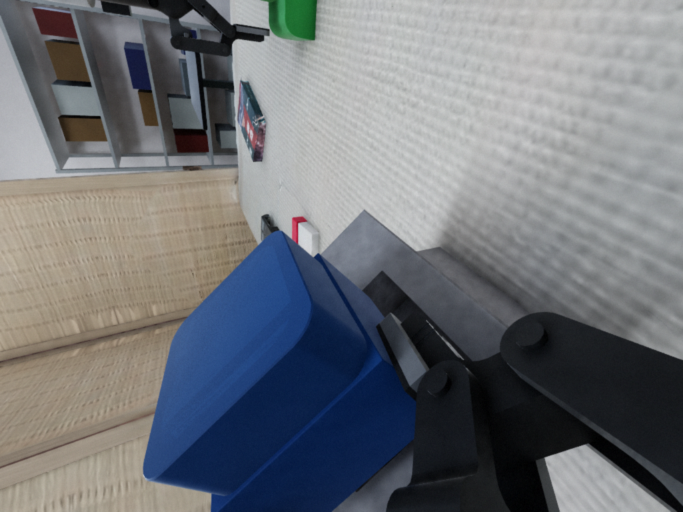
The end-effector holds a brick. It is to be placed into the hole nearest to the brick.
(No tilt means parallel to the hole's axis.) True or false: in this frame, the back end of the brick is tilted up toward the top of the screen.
True
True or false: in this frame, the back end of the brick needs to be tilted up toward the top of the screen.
False
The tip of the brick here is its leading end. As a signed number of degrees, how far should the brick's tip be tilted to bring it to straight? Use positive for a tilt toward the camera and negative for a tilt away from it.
-10°
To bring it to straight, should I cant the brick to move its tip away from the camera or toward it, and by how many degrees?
Tip away from the camera, 10°
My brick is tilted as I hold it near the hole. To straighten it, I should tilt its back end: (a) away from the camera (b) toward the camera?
b
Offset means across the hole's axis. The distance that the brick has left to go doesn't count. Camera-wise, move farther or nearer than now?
Nearer
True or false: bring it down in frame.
False
